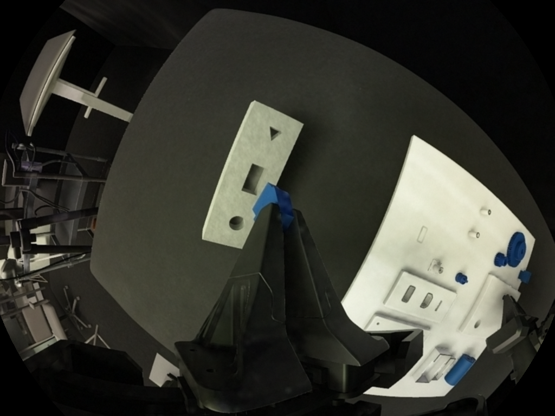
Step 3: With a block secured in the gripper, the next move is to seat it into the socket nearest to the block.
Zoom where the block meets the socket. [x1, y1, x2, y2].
[160, 130, 300, 270]
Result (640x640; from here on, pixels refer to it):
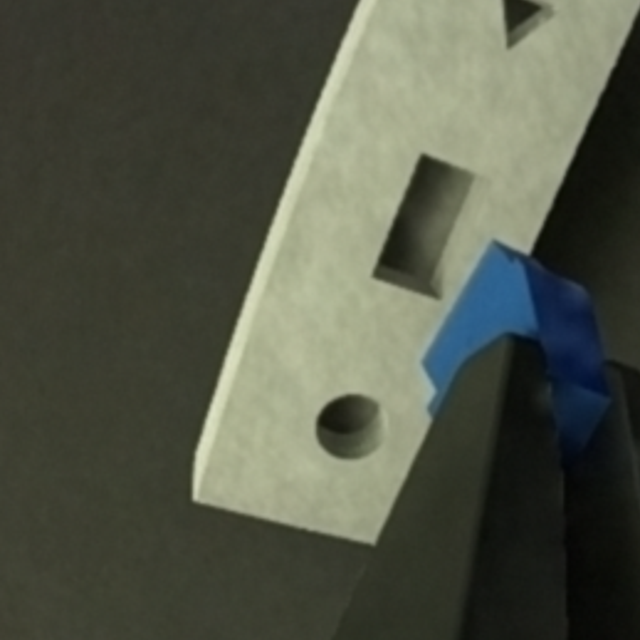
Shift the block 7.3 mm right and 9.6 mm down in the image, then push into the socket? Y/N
No. Tilt the block's back end 5 deg left and 7 deg up in the image, pivoting on its leading end. Twist it 6 deg counterclockwise, as seen from its back end. Then make that move, and guide it straight in.
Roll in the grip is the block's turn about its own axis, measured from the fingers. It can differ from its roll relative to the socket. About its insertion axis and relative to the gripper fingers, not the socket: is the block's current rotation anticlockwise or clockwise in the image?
clockwise
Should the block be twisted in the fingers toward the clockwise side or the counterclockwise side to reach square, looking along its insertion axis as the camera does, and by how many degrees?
the counterclockwise side, 5 degrees
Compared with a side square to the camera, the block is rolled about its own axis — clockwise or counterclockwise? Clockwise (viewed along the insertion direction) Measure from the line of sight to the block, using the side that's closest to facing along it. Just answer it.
Counterclockwise
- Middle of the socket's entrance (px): [431, 228]
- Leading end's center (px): [477, 311]
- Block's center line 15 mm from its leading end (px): [520, 372]
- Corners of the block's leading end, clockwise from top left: [492, 238], [535, 258], [463, 378], [420, 362]
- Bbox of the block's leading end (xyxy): [420, 238, 535, 378]
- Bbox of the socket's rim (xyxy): [370, 152, 492, 300]
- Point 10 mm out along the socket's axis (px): [441, 242]
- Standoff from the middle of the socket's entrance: 71.0 mm
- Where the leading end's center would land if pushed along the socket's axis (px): [392, 184]
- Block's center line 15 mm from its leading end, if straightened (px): [509, 359]
